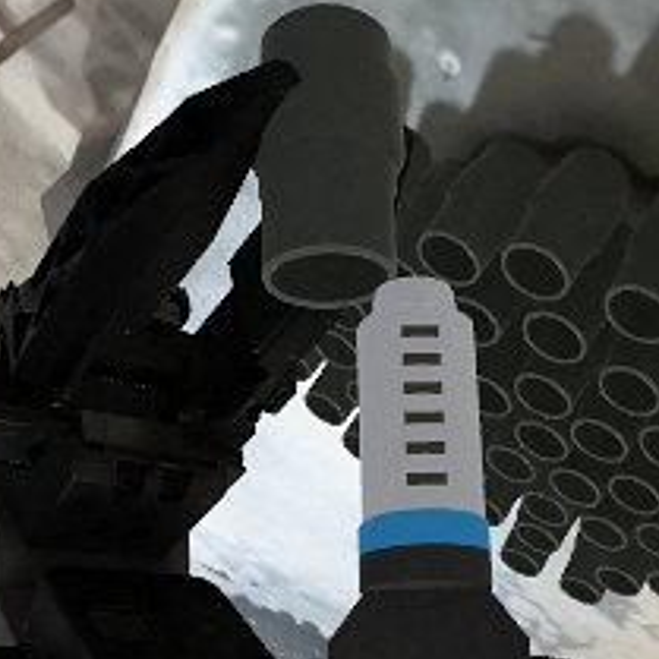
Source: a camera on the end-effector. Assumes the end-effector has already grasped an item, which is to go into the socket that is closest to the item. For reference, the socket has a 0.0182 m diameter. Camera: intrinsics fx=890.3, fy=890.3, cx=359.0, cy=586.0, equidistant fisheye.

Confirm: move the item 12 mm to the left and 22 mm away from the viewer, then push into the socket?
Yes. It's already straight, so go ahead.
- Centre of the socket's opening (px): (328, 281)
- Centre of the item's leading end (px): (413, 294)
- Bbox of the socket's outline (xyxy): [269, 252, 388, 306]
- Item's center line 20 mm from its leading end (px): (420, 442)
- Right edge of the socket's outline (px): (388, 279)
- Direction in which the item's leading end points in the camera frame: [-0.02, -0.99, 0.16]
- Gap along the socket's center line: 14 mm
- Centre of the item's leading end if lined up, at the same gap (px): (330, 362)
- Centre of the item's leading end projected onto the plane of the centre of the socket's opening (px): (408, 204)
